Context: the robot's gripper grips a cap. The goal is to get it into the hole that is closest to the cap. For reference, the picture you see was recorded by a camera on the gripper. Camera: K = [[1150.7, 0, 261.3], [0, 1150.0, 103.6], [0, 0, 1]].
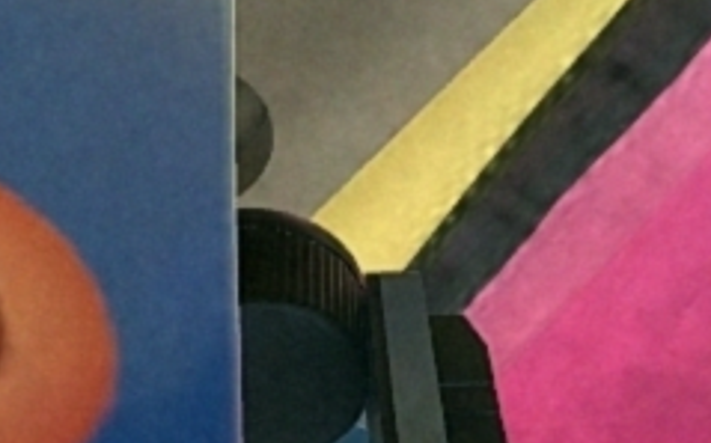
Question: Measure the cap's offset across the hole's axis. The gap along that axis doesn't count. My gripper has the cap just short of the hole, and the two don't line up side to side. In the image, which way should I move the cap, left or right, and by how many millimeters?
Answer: Left, 11 mm
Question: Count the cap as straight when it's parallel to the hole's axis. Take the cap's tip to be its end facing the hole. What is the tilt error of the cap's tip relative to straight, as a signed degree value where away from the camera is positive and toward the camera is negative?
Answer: +6°
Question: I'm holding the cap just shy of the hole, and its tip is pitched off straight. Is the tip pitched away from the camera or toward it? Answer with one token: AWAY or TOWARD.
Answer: AWAY
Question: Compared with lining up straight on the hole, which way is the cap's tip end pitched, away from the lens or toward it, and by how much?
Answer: Away from the lens, 6°
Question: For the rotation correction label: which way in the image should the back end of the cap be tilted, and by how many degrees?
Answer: Right, 4°
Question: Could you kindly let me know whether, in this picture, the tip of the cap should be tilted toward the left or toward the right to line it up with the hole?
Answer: The tip should be tilted toward the left.
